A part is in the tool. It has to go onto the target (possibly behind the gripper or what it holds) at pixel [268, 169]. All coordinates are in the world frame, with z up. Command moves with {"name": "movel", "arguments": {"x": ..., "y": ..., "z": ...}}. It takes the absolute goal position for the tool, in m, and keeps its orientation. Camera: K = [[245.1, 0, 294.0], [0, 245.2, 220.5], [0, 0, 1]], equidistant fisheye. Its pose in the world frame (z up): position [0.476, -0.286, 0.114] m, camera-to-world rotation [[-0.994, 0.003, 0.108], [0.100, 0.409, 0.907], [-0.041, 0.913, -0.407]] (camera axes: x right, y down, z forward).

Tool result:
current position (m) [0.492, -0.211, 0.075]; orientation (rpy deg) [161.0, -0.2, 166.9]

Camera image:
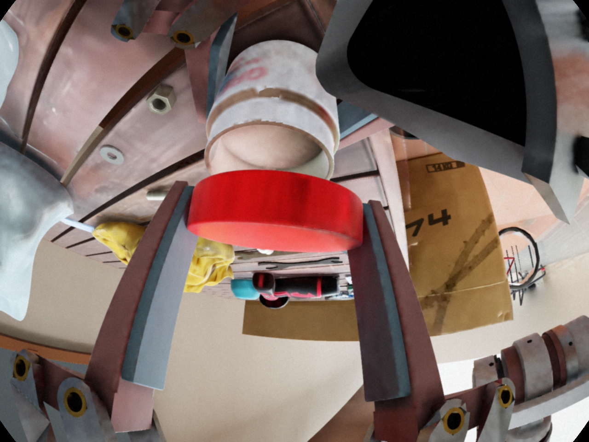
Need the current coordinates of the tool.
[0.492, -0.211, 0.075]
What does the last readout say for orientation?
[161.0, -0.2, 166.9]
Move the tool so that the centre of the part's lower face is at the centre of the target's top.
{"name": "movel", "arguments": {"x": 0.498, "y": -0.207, "z": 0.057}}
